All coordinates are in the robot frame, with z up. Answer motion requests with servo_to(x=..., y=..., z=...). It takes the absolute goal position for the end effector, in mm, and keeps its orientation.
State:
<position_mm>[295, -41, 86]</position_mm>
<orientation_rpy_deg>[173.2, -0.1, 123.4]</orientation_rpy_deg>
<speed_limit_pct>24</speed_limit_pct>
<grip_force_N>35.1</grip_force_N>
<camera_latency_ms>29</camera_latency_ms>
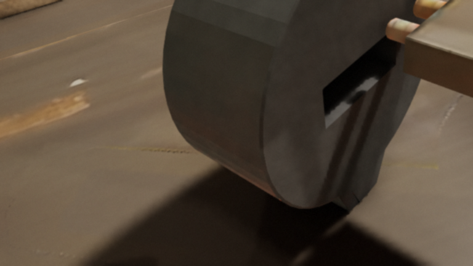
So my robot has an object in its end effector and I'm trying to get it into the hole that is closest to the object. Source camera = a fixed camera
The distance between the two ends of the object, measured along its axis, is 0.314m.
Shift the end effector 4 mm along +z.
servo_to(x=295, y=-41, z=90)
